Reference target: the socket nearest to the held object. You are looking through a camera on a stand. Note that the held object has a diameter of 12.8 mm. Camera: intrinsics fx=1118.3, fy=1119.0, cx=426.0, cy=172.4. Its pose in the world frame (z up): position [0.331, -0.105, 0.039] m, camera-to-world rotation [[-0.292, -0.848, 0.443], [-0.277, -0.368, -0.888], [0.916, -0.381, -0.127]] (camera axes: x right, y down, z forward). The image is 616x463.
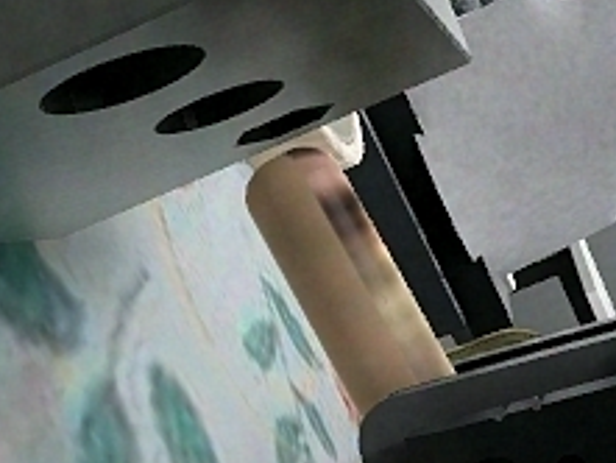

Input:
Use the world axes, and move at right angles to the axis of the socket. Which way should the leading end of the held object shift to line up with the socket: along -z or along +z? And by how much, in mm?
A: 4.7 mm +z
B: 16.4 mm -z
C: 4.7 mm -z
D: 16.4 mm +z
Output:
C
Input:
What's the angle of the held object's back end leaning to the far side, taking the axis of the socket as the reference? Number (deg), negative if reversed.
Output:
-2
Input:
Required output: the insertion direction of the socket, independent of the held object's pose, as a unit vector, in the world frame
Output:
[0.93, 0.36, 0.00]
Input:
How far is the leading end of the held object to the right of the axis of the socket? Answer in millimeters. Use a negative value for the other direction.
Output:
4.4
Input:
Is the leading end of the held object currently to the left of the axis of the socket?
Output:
No
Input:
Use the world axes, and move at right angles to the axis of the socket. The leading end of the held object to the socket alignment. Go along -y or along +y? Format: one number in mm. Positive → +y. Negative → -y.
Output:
-0.3
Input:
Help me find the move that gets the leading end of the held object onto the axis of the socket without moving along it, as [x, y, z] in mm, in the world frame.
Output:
[0.1, -0.3, -4.7]
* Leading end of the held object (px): [277, 158]
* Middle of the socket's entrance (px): [219, 107]
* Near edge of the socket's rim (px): [213, 93]
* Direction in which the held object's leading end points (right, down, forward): [-0.49, -0.86, 0.12]
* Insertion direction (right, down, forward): [-0.37, -0.92, 0.09]
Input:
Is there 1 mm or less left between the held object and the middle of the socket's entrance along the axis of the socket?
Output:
No
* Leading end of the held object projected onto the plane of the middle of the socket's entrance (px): [252, 92]
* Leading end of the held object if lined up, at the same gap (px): [245, 172]
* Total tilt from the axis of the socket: 8°
